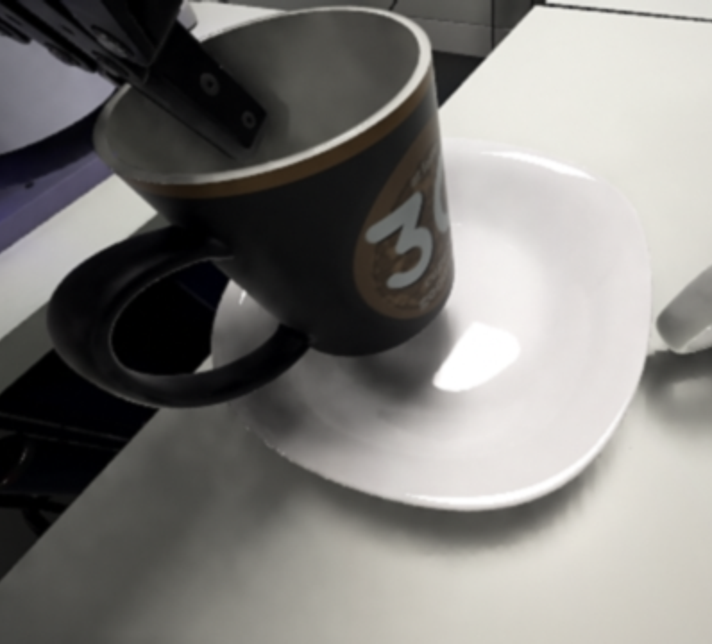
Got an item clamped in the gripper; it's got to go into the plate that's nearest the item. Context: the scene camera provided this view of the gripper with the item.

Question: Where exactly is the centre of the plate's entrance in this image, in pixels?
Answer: (438, 263)
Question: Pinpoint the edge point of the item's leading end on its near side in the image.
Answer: (385, 352)
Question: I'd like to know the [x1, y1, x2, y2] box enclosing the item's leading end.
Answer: [282, 216, 454, 358]
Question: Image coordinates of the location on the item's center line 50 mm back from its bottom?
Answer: (326, 194)
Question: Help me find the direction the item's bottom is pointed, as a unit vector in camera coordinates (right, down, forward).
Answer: [0.10, 0.50, 0.86]
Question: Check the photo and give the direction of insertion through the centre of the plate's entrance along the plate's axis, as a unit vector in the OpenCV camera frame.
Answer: [0.09, 0.49, 0.87]
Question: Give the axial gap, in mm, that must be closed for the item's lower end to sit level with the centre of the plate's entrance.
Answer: 4.1 mm
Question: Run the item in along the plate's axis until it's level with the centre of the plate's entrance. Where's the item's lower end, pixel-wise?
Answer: (370, 283)
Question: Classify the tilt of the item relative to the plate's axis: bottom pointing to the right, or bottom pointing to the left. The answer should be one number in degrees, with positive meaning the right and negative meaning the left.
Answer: 1
